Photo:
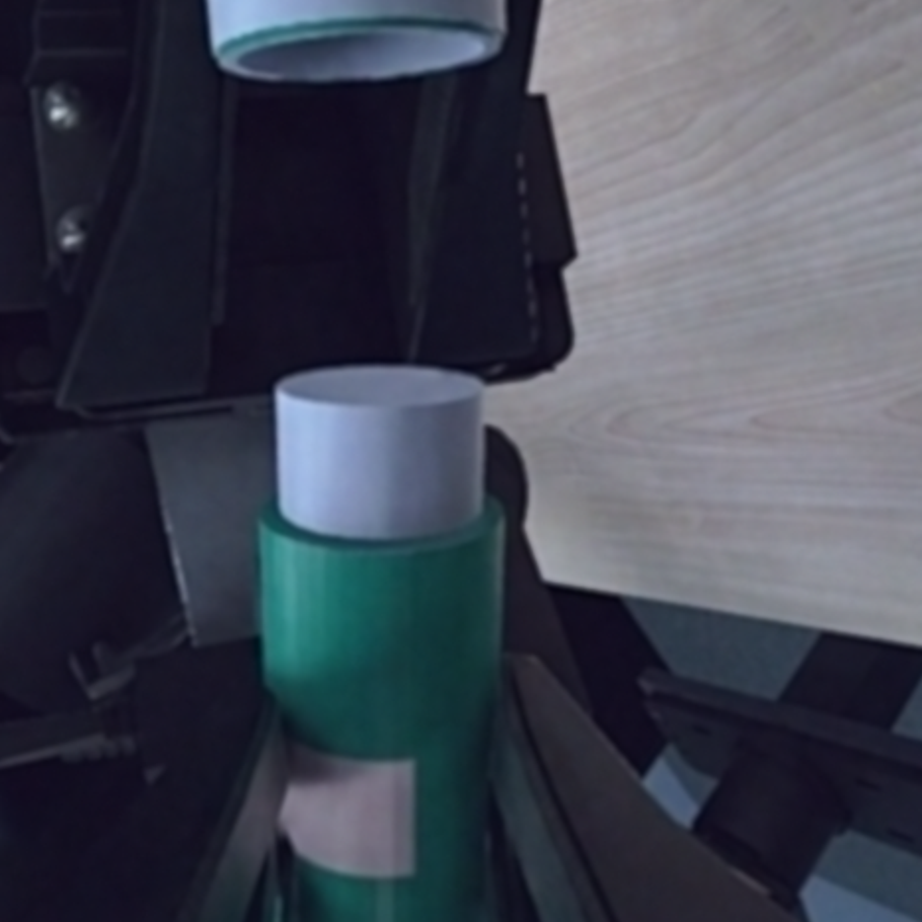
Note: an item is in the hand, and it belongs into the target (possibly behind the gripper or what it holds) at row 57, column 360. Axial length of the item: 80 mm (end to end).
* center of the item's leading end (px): (380, 384)
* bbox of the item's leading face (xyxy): [277, 367, 484, 406]
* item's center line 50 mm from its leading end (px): (382, 840)
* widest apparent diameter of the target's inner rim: 249 px
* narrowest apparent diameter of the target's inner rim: 44 px
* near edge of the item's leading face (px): (382, 406)
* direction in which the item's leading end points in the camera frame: [0.00, -0.98, -0.21]
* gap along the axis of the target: 29.3 mm
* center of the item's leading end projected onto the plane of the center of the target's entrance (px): (362, 64)
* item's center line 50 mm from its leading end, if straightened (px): (407, 842)
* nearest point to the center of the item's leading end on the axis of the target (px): (379, 391)
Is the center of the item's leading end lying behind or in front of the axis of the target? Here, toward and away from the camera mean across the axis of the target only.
behind
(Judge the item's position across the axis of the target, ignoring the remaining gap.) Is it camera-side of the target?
No.
